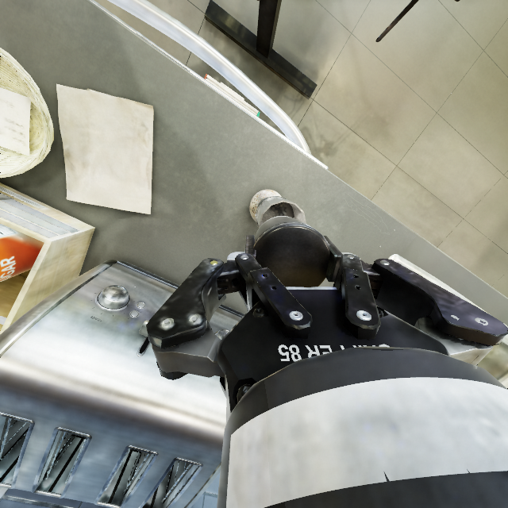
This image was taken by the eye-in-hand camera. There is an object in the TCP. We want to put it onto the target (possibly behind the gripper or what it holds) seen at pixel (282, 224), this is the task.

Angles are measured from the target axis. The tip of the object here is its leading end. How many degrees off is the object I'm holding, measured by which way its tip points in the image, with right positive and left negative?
2°
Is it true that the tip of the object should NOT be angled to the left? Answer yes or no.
no
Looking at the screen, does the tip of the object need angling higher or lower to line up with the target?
Lower
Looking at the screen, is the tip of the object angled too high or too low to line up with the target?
Too high
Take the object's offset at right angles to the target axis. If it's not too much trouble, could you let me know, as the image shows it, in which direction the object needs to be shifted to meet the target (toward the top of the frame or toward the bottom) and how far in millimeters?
Toward the top of the frame, 11.9 mm
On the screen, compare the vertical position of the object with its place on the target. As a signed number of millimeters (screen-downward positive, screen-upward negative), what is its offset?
+11.9 mm
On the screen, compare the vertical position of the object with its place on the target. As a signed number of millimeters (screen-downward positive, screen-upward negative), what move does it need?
-11.9 mm
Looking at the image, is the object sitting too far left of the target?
Yes
